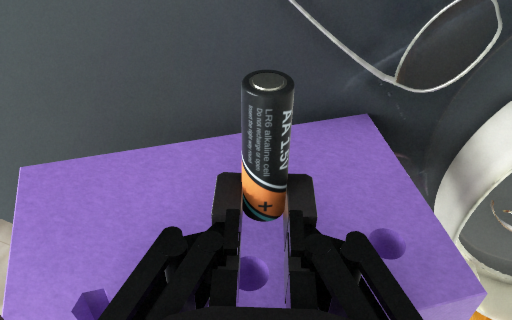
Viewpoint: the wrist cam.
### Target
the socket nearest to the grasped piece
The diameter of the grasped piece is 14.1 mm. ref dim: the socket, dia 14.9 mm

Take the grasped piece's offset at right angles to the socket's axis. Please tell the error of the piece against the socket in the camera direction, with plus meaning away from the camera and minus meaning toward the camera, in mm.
+3.0 mm
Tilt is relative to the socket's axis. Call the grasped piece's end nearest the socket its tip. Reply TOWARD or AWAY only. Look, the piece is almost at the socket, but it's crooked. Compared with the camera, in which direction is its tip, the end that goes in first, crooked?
TOWARD
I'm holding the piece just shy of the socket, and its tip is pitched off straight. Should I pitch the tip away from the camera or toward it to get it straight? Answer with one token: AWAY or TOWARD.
AWAY
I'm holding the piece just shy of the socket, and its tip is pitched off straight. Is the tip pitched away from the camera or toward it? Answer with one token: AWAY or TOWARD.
TOWARD
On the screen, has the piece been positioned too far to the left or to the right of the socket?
It has been positioned too far to the right.
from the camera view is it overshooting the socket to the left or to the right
to the right
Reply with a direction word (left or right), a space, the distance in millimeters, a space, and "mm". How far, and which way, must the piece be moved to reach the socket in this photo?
left 4.0 mm
